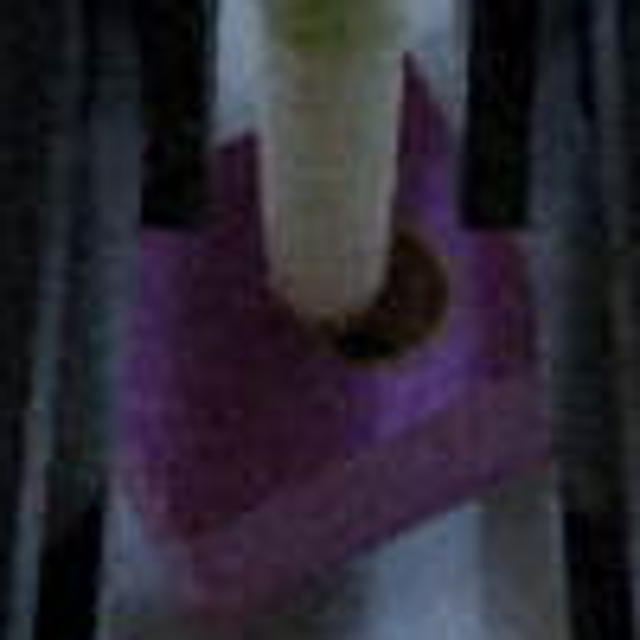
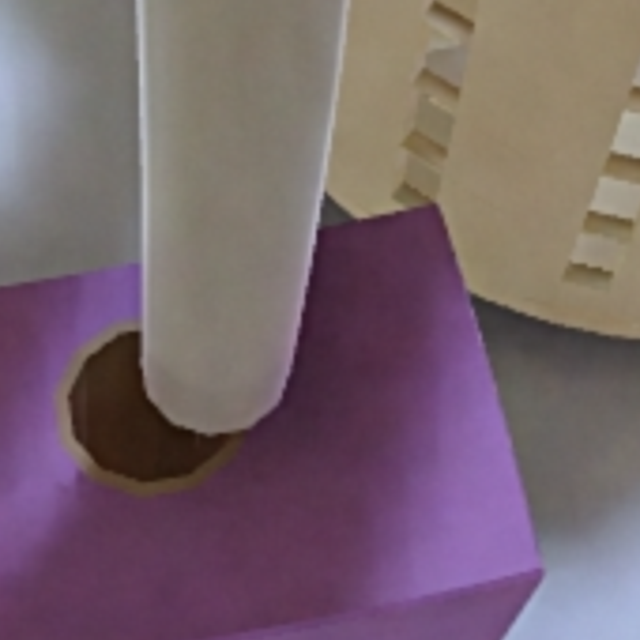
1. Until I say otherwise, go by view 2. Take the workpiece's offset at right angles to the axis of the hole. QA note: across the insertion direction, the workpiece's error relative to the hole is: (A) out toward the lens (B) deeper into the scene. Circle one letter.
A

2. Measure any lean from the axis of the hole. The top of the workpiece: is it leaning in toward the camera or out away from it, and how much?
Out away from the camera, 2 degrees

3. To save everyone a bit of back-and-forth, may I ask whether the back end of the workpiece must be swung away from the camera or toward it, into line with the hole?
Toward

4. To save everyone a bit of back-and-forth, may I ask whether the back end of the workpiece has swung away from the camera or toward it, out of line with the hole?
Away

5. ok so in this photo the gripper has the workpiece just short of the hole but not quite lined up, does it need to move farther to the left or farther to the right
farther to the left

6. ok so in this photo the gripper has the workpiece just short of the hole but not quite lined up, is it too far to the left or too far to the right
too far to the right

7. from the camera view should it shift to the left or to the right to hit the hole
to the left
